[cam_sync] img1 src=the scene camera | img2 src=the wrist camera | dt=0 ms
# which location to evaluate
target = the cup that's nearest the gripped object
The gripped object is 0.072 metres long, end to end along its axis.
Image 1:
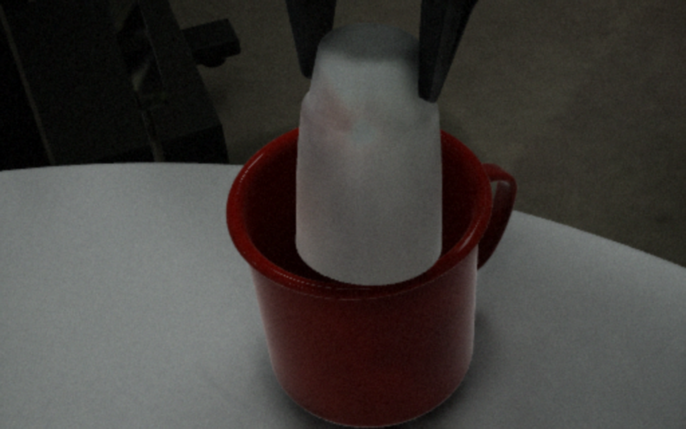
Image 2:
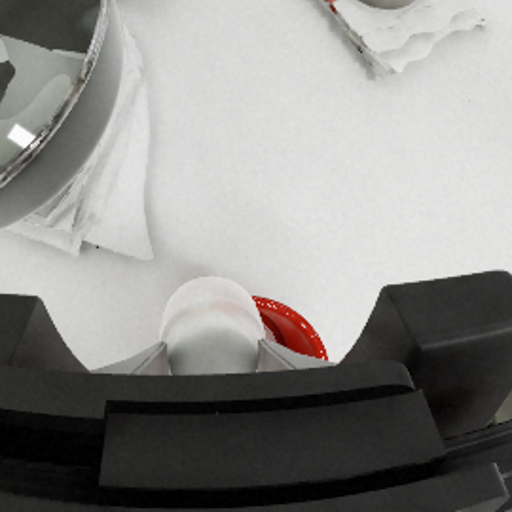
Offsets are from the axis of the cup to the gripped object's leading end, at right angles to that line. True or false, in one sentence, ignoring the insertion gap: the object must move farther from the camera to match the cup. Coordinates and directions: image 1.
True, it must move farther from the camera.

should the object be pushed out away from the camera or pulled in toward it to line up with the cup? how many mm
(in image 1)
pushed out away from the camera, 37.9 mm

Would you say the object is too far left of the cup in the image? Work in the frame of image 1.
No

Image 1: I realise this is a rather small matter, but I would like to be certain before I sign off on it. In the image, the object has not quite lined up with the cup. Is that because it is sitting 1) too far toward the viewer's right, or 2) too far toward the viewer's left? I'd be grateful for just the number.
1

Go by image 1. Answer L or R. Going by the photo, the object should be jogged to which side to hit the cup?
L

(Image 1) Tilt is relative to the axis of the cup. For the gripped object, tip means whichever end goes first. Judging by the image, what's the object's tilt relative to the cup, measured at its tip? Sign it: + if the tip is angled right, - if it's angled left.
-6°

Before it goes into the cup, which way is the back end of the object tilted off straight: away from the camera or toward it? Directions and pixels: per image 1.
The back end is tilted 11° away from the camera.

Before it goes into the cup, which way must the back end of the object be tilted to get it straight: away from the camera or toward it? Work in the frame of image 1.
The back end must be tilted 11° toward the camera.
